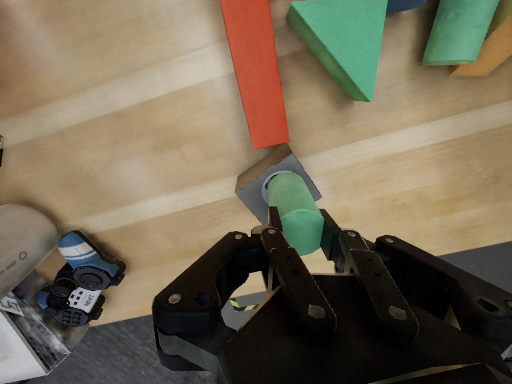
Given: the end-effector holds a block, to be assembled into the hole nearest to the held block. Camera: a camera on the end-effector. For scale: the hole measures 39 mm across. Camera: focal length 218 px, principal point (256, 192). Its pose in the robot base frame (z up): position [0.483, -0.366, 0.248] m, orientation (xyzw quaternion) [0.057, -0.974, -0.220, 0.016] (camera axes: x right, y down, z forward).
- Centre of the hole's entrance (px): (283, 190)
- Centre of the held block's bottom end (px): (286, 189)
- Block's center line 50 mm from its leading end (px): (294, 216)
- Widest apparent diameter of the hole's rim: 38 px
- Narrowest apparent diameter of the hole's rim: 34 px
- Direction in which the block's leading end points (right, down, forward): [0.00, -0.43, 0.90]
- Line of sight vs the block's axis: 26°
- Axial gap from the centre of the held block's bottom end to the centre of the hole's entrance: 3.5 mm
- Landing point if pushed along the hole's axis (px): (286, 188)
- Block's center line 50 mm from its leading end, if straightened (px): (294, 216)
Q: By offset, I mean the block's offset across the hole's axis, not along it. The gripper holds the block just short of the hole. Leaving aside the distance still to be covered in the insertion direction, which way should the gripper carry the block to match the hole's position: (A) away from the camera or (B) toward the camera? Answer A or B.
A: A
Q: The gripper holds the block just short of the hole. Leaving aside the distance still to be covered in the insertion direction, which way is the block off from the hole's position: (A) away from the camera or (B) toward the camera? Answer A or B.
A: B
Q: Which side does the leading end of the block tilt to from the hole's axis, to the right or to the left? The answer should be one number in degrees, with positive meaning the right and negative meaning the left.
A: 0
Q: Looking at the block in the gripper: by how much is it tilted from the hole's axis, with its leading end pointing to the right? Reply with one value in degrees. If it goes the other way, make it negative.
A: 0
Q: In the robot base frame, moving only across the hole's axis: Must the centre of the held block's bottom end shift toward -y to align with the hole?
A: No
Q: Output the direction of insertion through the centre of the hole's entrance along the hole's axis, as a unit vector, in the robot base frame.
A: [0.00, 0.00, -1.00]
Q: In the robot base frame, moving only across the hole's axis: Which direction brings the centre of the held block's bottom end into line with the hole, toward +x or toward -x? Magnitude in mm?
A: +x, 2.5 mm
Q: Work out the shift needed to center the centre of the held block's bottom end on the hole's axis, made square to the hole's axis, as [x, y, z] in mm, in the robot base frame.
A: [2.5, 3.2, 0.0]
